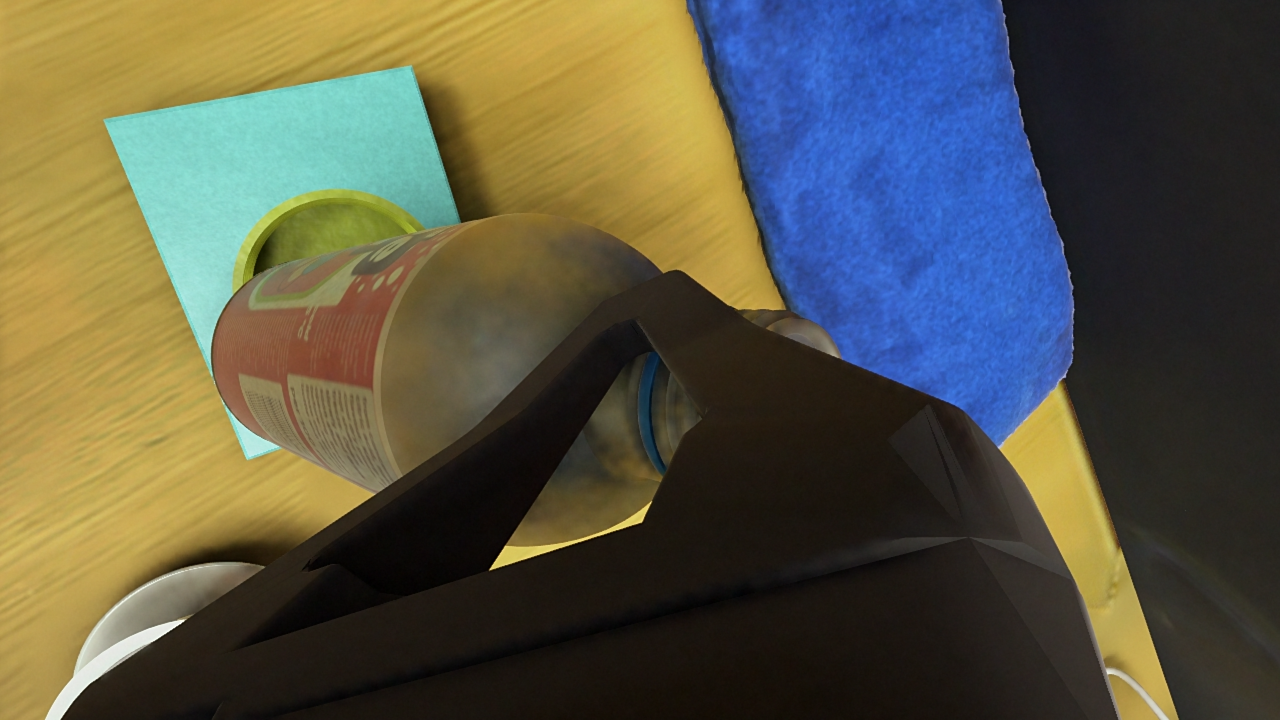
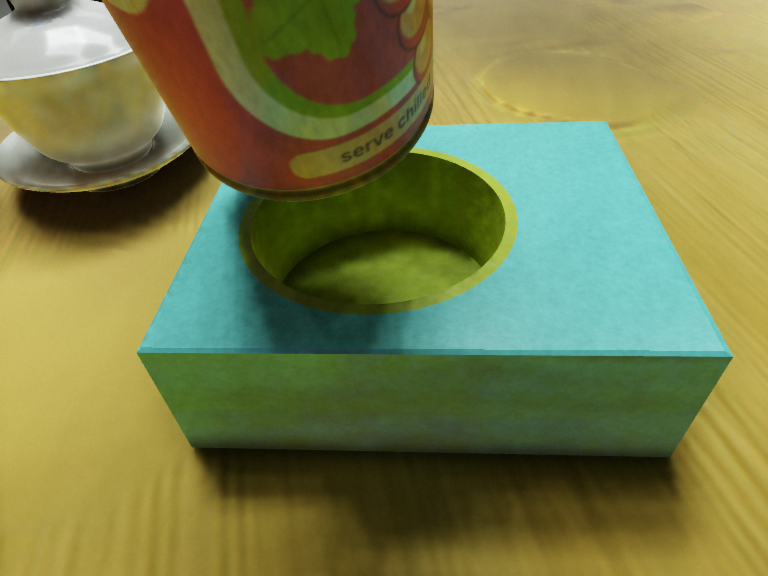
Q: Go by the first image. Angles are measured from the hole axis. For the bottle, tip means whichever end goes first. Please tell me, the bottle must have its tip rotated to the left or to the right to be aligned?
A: To the right.

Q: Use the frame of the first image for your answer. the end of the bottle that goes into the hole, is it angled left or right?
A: left

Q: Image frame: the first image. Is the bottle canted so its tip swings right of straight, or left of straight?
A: Left

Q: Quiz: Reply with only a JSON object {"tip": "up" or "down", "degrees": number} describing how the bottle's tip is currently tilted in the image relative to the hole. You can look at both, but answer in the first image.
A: {"tip": "down", "degrees": 3}

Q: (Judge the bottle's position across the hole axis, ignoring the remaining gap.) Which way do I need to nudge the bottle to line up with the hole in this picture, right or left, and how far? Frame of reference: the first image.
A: Right, 10.2 mm

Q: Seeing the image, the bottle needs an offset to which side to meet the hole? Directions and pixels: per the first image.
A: The right

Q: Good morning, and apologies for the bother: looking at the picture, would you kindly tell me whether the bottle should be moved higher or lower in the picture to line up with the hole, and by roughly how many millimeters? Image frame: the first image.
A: Higher, by 20.5 mm

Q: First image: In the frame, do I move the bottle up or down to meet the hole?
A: up
